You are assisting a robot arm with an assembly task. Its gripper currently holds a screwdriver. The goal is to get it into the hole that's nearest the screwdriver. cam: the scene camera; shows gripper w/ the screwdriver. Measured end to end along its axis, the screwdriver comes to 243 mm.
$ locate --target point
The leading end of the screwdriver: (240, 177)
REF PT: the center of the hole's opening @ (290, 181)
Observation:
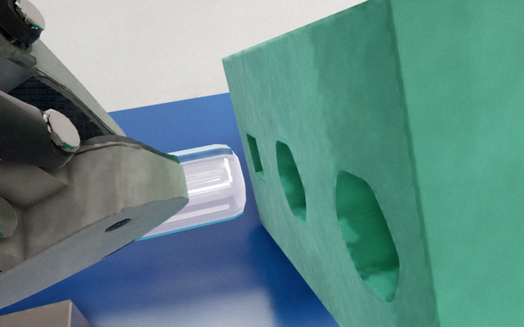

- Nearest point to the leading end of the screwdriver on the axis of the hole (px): (241, 195)
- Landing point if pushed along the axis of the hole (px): (293, 162)
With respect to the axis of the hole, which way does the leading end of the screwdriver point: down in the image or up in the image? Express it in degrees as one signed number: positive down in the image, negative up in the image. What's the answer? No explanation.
4
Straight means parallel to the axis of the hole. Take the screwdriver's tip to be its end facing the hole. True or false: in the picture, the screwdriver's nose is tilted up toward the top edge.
False
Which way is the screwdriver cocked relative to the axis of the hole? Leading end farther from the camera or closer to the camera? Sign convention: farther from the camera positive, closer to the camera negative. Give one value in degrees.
2
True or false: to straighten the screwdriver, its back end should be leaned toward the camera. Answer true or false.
false
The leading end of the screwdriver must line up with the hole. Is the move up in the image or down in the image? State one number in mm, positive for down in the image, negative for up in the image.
5.5
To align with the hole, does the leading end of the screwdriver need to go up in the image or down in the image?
Down
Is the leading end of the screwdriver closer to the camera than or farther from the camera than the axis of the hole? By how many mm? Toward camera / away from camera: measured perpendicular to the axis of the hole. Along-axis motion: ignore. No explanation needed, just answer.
10.7 mm closer
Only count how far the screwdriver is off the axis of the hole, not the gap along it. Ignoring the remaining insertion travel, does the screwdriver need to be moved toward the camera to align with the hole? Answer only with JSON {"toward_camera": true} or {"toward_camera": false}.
{"toward_camera": false}
